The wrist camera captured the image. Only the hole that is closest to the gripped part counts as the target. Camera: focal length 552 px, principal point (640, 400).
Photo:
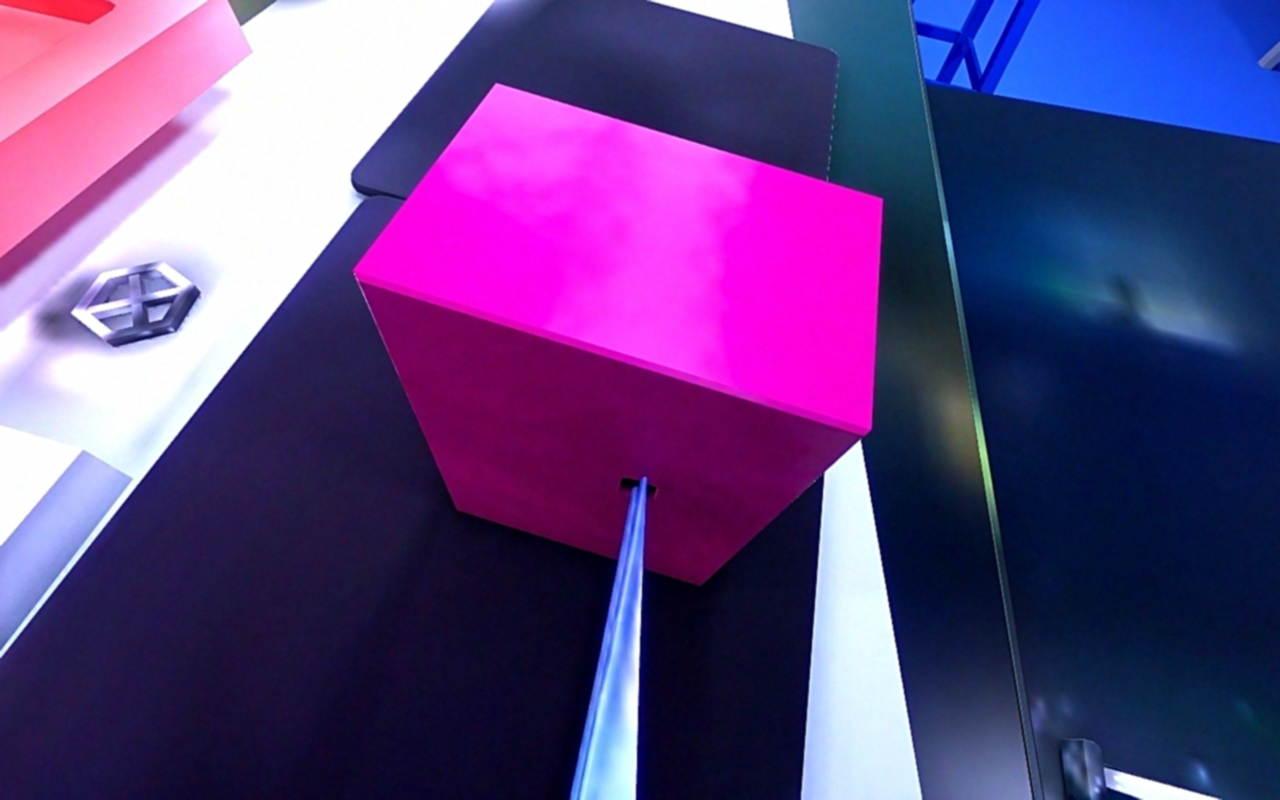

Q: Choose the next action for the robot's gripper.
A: Swing the gripped part's tail end 8 degrees left and 7 degrees to the far side, pivoting on its leading end. Shift the gripped part 6 mm to the far side. Then push it straight in.

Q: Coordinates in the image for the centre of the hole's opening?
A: (638, 490)

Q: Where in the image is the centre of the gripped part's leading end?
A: (639, 483)

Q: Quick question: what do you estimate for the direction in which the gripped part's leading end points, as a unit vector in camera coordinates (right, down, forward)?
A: [0.10, -0.78, 0.62]

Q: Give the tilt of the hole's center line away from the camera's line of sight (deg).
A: 68 degrees

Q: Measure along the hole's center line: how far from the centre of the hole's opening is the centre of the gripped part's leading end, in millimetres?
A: 1 mm

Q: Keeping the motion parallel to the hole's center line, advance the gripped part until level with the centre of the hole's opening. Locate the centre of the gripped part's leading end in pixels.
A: (641, 476)

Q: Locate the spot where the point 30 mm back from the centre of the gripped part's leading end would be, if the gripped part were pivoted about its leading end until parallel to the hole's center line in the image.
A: (576, 701)
